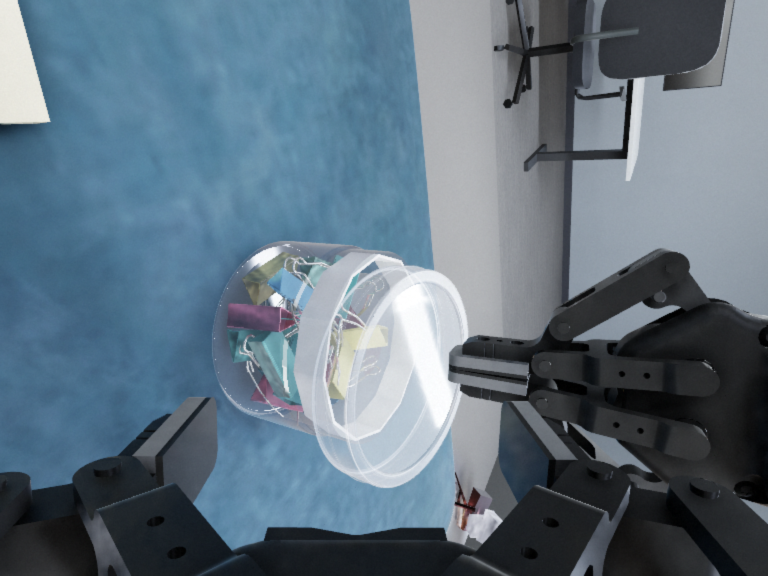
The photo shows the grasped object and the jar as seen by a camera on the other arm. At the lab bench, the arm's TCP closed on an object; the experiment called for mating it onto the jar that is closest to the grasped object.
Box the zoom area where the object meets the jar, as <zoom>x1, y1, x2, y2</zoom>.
<zoom>180, 200, 550, 570</zoom>
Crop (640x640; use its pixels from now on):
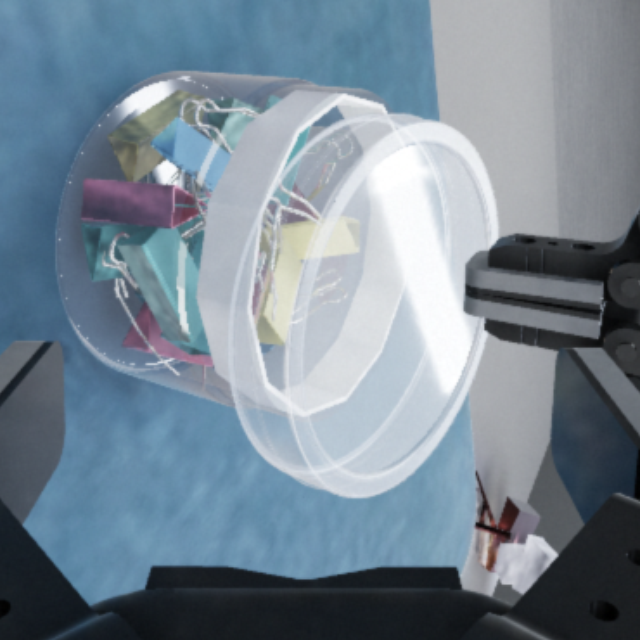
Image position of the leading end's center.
(356, 292)
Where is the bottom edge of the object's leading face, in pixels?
(313, 474)
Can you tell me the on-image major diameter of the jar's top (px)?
323 px
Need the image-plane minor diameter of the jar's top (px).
155 px
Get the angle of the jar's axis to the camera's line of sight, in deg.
61°
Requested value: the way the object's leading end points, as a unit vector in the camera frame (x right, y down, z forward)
[-0.80, -0.12, 0.59]
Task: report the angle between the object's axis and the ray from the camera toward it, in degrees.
56°
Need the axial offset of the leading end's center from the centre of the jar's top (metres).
0.0074 m
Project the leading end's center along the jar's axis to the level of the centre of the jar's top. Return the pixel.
(333, 287)
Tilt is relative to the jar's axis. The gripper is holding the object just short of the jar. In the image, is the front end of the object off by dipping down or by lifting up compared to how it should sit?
up
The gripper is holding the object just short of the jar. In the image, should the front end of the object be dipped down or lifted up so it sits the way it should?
down
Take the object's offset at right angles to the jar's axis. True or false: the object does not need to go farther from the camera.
False
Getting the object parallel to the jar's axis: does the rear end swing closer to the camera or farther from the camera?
Farther
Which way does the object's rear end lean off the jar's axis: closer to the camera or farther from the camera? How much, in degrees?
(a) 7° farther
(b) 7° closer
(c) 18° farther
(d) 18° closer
b
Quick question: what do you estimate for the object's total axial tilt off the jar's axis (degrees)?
7°
